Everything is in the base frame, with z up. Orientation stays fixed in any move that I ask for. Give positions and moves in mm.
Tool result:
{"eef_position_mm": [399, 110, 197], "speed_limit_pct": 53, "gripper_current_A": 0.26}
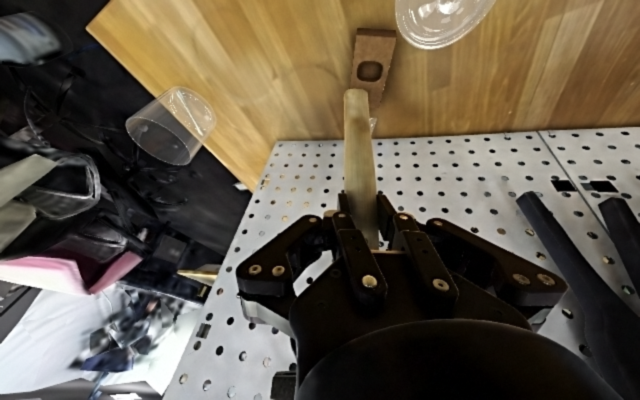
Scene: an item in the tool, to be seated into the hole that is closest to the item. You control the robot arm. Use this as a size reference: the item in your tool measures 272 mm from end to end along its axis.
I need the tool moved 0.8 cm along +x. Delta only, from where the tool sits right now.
[8, 0, 0]
